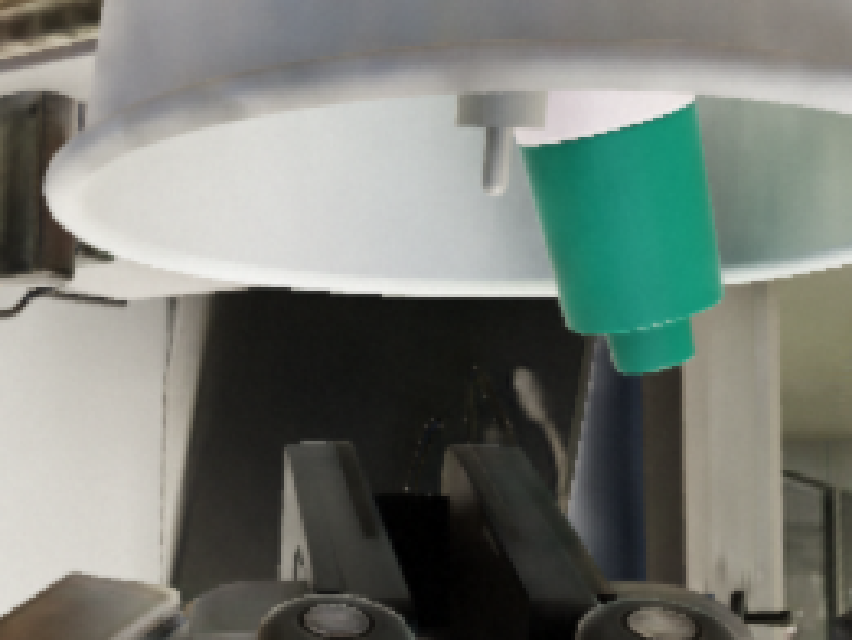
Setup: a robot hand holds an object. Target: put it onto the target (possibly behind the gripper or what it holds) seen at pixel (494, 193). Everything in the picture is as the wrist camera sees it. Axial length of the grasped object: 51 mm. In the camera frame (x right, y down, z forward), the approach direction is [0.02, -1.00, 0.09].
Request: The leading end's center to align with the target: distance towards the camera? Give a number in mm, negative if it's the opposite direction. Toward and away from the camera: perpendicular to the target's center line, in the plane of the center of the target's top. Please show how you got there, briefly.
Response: Leading end at (394, 497), target at (494, 193)
Gap along the axis ≈ 30.8 mm
Pushed straight on, it lands at (395, 202)
Its miss has a component of 5.6 px farther from the camera
Scale that way ≈ 2.22 px/mm
Offset = 5.6 / 2.22 = 2.5 mm
Final answer: 2.5
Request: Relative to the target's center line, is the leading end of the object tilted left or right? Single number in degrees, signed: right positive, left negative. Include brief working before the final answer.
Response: Leading end at (394, 497)
10 mm back along its center line: (395, 595)
If it were straight, that would be at (394, 595)
The difference has a component of 1.4 px right
At about 10.0 px/mm, that's 1.4 / 10.0 = 0.1 mm
Its tail end leans asin(0.1 / 10) = 1° that way, so its leading end points left
Final answer: -1
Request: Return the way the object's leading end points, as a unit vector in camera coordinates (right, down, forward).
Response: [0.01, -1.00, 0.10]
